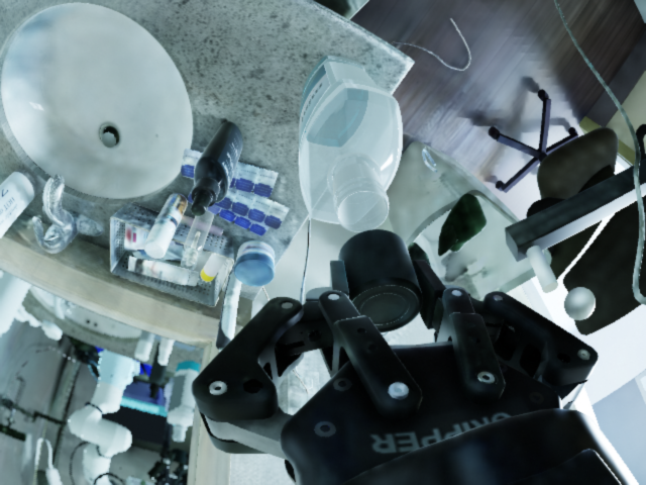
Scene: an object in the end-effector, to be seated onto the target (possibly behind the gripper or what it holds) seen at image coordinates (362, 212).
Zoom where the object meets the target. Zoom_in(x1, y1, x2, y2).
zoom_in(260, 120, 470, 330)
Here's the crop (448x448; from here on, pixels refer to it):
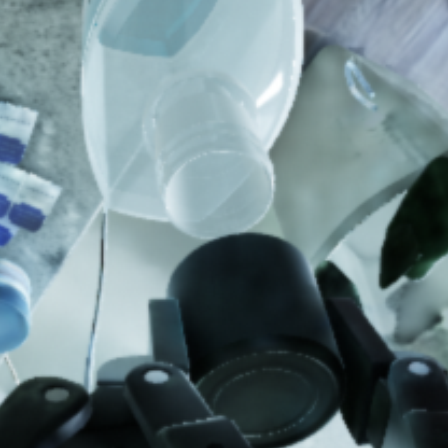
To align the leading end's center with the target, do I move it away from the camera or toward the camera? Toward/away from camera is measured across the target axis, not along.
toward
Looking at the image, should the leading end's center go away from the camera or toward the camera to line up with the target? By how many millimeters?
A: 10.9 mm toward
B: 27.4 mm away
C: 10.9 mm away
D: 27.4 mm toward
A
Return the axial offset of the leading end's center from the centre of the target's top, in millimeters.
30.0 mm
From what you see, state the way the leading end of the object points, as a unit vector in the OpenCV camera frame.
[-0.01, -0.61, 0.79]
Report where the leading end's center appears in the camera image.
(240, 292)
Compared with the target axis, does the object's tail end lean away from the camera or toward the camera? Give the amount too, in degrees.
toward, 5.7°
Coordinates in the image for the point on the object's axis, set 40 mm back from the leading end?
(262, 402)
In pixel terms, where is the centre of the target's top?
(218, 196)
